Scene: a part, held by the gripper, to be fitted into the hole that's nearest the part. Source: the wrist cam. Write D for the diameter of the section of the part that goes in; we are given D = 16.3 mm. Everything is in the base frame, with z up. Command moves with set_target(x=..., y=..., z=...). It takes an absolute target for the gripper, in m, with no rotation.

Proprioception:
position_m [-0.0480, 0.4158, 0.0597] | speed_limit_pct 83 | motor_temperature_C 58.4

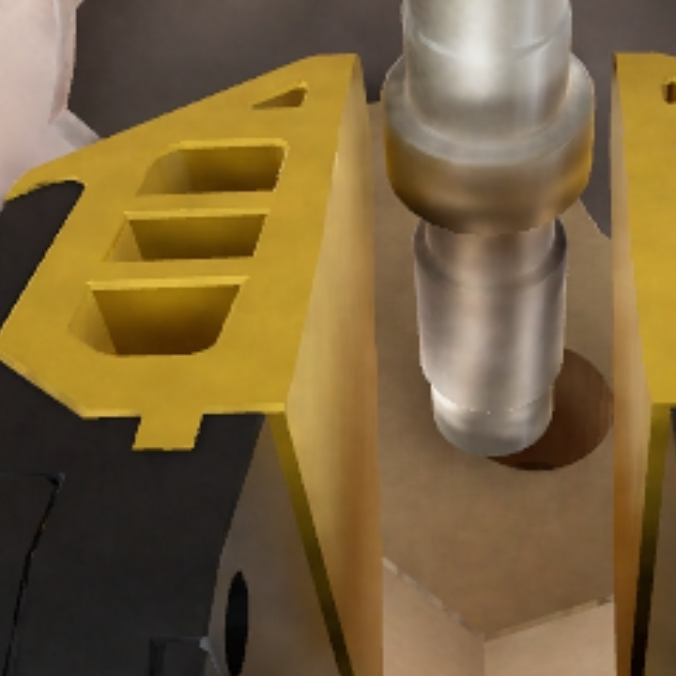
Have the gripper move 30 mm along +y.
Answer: set_target(x=-0.0480, y=0.4458, z=0.0597)
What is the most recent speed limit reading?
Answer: 83%
